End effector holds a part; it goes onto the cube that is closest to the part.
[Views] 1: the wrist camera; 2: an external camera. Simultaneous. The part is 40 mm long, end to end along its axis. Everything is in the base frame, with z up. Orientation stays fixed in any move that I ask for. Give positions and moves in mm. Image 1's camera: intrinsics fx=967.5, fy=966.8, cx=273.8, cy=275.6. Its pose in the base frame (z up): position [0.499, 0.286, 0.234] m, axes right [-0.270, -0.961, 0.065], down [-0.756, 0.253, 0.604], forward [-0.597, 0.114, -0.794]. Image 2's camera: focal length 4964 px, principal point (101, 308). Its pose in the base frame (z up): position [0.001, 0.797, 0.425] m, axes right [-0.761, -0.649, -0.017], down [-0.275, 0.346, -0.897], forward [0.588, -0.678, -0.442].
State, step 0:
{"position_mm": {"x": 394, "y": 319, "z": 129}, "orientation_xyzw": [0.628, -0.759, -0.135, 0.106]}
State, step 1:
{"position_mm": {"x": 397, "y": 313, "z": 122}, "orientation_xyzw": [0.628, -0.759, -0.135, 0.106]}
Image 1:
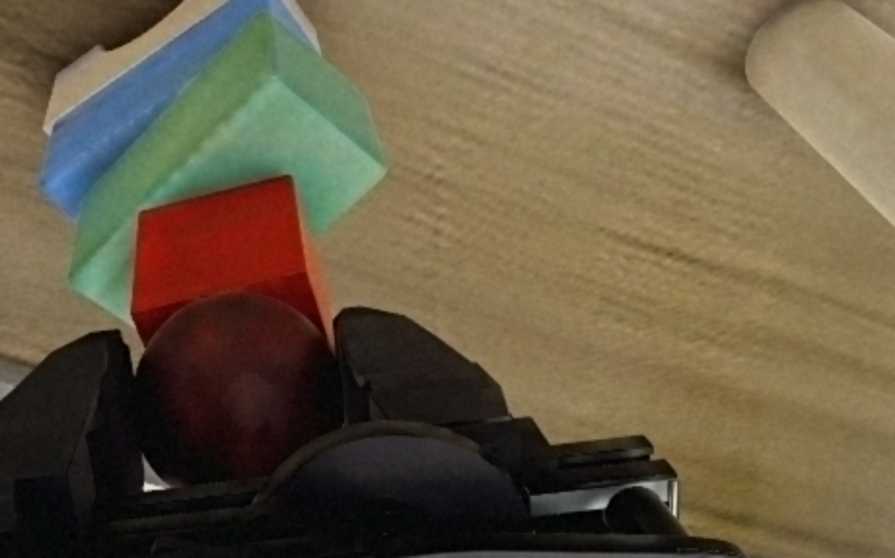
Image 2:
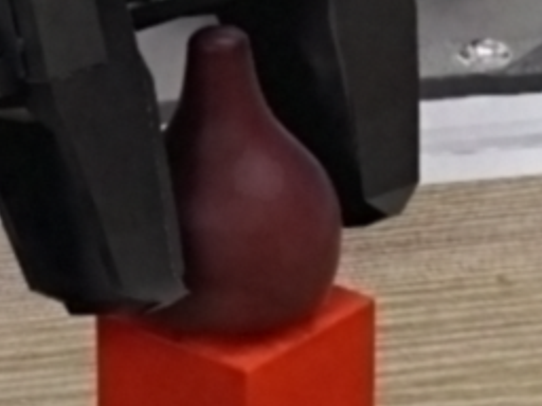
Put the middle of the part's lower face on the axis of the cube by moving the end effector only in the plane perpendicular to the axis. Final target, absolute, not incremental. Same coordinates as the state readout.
{"x": 397, "y": 312, "z": 122}
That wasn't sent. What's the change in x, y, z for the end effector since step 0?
{"x": 3, "y": -6, "z": -7}
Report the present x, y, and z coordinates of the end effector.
{"x": 397, "y": 313, "z": 122}
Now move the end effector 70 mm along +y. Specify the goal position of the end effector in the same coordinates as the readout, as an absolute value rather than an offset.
{"x": 397, "y": 383, "z": 122}
